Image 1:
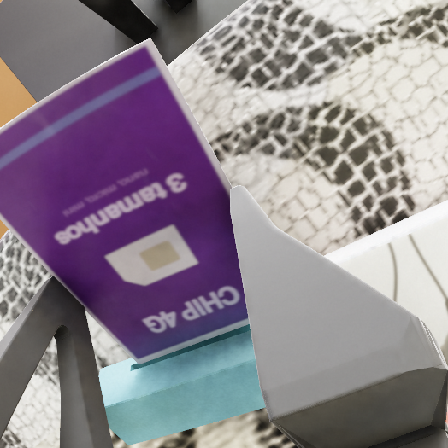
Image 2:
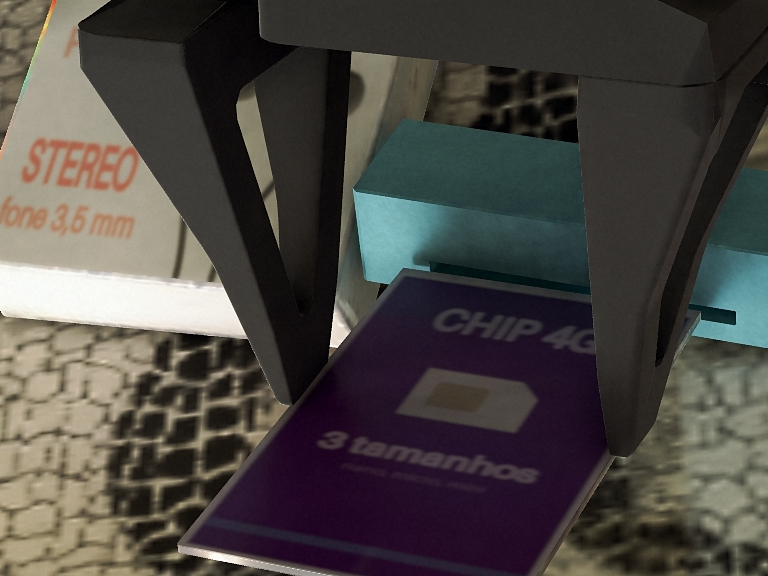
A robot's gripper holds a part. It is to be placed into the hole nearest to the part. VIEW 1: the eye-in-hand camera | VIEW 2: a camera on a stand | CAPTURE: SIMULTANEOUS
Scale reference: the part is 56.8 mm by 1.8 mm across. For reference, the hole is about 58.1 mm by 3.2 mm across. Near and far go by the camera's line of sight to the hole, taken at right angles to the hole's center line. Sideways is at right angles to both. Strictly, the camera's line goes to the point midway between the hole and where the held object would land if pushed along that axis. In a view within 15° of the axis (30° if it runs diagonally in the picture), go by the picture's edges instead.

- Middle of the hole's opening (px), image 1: [202, 343]
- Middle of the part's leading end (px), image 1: [211, 335]
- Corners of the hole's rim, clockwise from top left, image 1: [131, 365], [281, 312], [282, 318], [130, 371]
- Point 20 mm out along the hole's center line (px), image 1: [174, 303]
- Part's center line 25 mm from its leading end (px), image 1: [176, 287]
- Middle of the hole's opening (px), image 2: [579, 292]
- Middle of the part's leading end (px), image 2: [549, 293]
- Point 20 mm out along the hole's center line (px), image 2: [541, 358]
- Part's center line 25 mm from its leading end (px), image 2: [498, 363]
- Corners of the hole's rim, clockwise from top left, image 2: [429, 260], [735, 311], [736, 325], [430, 274]
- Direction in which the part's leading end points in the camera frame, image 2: [0.39, -0.48, 0.78]
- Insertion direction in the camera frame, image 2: [0.39, -0.57, 0.72]
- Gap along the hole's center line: 2.6 mm
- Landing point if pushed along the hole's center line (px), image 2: [554, 284]
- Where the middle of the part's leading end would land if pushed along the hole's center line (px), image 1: [215, 340]

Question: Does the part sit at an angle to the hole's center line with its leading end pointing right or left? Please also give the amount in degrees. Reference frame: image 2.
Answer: Right, 3 degrees

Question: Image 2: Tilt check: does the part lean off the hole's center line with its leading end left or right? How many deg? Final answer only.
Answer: Right, 3 degrees

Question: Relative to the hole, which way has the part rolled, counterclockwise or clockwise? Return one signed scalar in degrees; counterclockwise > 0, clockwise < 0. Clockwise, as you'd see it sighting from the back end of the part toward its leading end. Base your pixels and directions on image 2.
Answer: 1

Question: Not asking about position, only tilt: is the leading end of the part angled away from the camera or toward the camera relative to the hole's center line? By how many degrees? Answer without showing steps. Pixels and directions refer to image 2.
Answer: Away, 6 degrees

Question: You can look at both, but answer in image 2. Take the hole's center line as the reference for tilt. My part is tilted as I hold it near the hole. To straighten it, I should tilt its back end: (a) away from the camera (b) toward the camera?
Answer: a
